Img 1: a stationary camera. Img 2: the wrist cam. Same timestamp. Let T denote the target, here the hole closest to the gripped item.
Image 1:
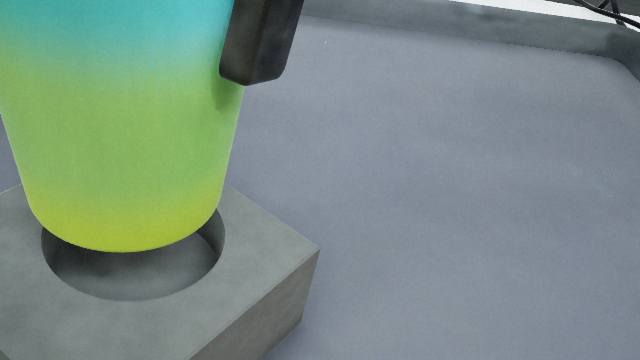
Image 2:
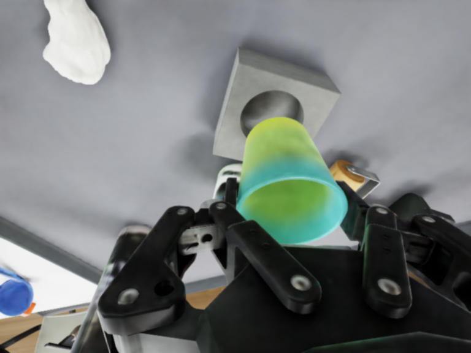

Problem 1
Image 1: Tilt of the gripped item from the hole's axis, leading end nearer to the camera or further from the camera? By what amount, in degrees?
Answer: 1 deg nearer

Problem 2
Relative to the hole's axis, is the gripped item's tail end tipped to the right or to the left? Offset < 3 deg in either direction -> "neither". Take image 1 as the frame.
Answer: neither

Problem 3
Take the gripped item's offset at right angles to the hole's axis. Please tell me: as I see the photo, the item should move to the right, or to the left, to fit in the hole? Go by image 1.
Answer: To the right

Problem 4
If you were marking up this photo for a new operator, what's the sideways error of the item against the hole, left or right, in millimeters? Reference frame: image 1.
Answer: Left, 2 mm

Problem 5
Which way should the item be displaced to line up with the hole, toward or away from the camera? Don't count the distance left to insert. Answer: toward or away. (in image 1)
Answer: away

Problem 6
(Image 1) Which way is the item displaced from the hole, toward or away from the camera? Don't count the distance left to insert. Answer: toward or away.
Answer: toward
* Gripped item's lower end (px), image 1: x=128, y=190
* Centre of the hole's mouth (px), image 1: x=136, y=231
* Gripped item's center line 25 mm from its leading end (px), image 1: x=126, y=116
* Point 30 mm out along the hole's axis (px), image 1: x=136, y=157
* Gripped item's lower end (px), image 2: x=276, y=143
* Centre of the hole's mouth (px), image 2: x=271, y=121
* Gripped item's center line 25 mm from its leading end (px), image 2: x=280, y=163
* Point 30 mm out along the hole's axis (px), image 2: x=275, y=140
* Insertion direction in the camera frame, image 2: [0.00, -0.68, 0.73]
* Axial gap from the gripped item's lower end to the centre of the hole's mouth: 24 mm
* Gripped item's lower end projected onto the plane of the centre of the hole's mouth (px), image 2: x=273, y=128
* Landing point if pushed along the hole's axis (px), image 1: x=129, y=248
